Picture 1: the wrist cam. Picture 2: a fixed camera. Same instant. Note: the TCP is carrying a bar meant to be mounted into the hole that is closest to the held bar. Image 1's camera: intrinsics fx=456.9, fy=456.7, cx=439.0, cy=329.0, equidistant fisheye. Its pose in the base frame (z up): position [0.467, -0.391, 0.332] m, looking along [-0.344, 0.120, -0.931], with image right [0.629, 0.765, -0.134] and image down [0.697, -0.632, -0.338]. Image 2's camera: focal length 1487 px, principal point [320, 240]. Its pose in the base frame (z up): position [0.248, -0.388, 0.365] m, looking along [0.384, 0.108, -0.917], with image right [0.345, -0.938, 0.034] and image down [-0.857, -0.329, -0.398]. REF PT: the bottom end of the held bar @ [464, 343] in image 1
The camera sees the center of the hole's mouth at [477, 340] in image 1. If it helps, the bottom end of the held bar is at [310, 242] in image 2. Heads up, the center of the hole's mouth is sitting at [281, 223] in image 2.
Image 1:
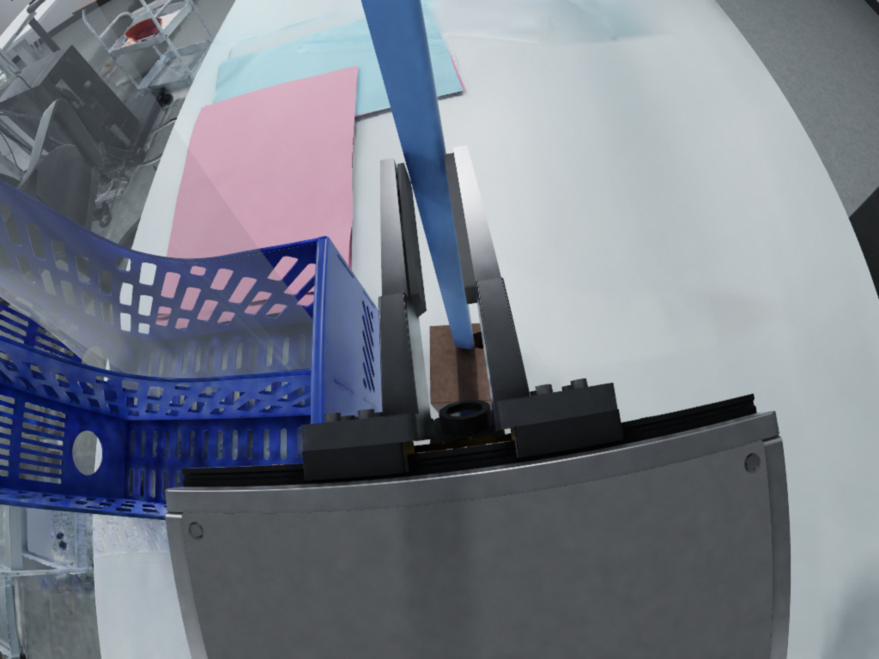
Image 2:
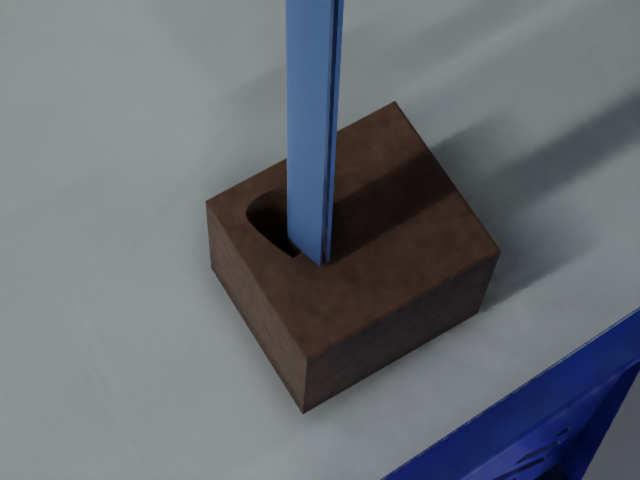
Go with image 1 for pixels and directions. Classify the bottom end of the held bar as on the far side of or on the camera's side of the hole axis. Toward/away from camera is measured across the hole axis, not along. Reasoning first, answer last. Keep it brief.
Image 1: lower end at [464, 343], hole at [477, 340]
Image 2: lower end at [310, 242], hole at [281, 223]
Let g be the gap along the axis, d the offset away from image 1's camera, and s the offset to the right in image 1
s ≈ -8.9 mm
In image 1 it looks -0.9 mm out along the axis: 0.32 g + 0.95 d + 0.04 s = -0.9
In image 2 it looks -4.1 mm out along the axis: 0.41 g - 0.61 d + 0.68 s = -4.1
Solving: g = 2.6 mm, d = -1.4 mm
Answer: camera's side
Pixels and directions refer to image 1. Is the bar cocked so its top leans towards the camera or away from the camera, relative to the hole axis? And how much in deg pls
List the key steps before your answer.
Lower end at [464, 343]
50 mm back along its center line: [458, 315]
If it were straight, that would be at [457, 316]
The difference has a component of 0.6 px away from the camera
At about 1.65 px/mm, that's 0.6 / 1.65 = 0.4 mm
Its top leans asin(0.4 / 50) = 0° that way
Answer: 0°
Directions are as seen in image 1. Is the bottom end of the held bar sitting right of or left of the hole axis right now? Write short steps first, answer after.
Lower end at [464, 343], hole at [477, 340]
Gap along the axis ≈ 2.6 mm
Pushed straight in, it lands at [464, 345]
Its miss has a component of 13.3 px left
Scale that way ≈ 1.5 px/mm
Offset = 13.3 / 1.5 = 8.9 mm
Answer: left
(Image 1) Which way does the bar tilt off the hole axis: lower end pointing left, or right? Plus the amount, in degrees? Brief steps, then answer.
Lower end at [464, 343]
50 mm back along its center line: [458, 315]
If it were straight, that would be at [457, 316]
The difference has a component of 1.8 px right
At about 1.79 px/mm, that's 1.8 / 1.79 = 1.0 mm
Its top leans asin(1.0 / 50) = 1° that way, so its lower end points left
Answer: left, 1°
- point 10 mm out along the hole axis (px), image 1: [476, 335]
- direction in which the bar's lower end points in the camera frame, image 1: [0.12, 0.35, 0.93]
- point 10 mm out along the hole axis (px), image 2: [281, 206]
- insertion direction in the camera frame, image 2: [-0.03, 0.40, 0.92]
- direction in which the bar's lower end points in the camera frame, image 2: [-0.02, 0.41, 0.91]
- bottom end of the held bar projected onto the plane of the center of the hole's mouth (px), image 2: [310, 246]
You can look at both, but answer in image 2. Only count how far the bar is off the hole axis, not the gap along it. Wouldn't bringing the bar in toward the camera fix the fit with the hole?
No
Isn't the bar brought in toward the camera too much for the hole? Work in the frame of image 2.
Yes
